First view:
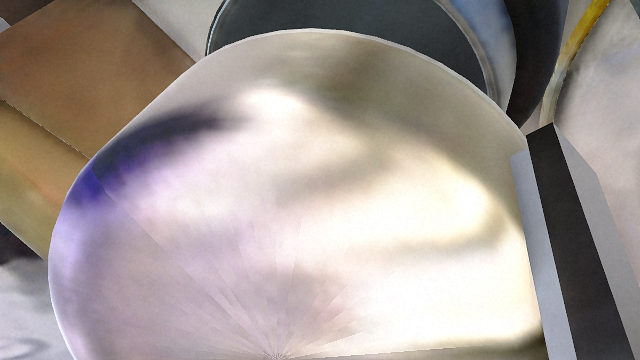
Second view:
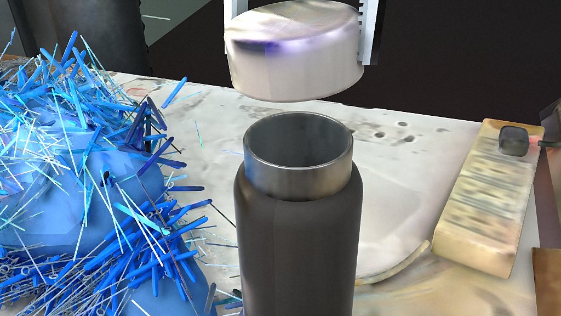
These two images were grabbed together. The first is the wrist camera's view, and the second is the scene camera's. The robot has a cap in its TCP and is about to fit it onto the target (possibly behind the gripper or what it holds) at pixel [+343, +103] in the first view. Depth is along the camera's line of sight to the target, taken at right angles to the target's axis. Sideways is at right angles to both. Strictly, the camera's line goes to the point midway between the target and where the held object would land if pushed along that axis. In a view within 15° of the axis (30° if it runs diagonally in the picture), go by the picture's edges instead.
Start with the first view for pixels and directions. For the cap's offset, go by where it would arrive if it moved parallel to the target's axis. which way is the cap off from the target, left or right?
right
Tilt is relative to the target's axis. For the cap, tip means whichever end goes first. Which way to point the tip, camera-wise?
Toward the camera.
